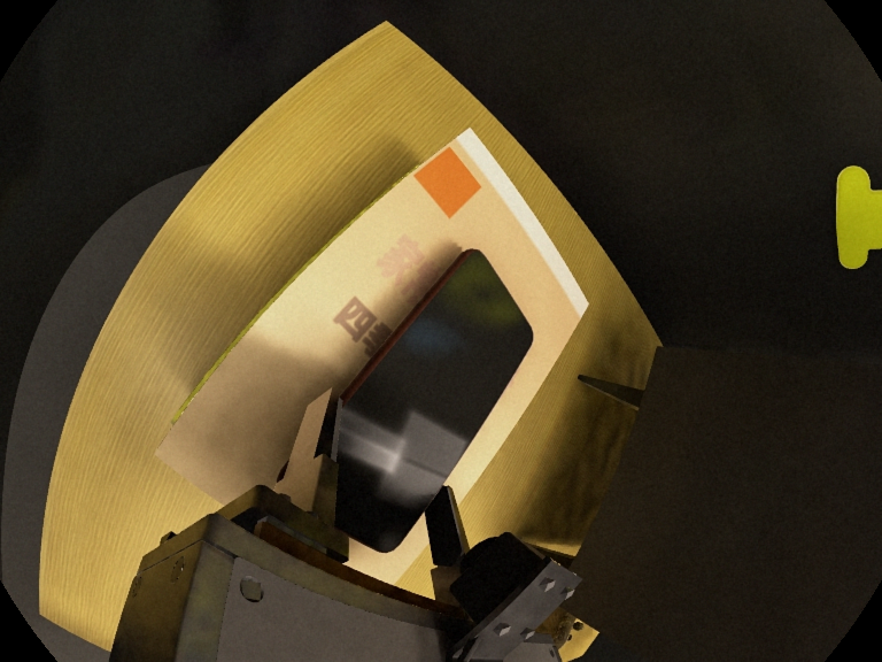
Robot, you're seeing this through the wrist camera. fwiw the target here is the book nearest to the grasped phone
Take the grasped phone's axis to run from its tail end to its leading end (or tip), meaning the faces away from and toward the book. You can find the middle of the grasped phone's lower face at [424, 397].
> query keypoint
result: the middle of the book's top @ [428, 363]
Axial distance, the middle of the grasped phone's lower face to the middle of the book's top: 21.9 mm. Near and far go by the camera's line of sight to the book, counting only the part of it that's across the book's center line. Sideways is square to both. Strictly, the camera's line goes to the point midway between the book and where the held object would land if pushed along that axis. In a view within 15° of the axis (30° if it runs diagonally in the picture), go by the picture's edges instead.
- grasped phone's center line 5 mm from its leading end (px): [430, 399]
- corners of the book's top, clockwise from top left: [470, 126], [588, 303], [390, 588], [152, 454]
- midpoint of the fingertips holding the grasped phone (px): [387, 455]
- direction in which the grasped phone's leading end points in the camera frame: [-0.60, 0.00, 0.80]
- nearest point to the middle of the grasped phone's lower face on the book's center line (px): [448, 368]
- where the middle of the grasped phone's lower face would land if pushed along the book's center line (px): [405, 389]
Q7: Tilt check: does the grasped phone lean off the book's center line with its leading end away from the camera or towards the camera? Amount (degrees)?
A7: 5° towards
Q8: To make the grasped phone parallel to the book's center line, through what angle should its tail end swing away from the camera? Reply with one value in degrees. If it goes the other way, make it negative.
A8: -5
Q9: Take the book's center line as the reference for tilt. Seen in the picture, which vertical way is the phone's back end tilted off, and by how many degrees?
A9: Up, 4°
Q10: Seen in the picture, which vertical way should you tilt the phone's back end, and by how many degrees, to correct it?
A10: Down, 4°
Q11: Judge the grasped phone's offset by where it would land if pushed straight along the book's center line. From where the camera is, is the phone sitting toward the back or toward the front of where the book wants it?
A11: front
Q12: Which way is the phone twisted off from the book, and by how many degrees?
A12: Clockwise, 2°
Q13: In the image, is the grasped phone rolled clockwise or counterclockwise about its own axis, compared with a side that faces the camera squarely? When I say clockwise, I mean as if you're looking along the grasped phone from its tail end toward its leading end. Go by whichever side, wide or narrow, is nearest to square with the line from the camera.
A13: clockwise
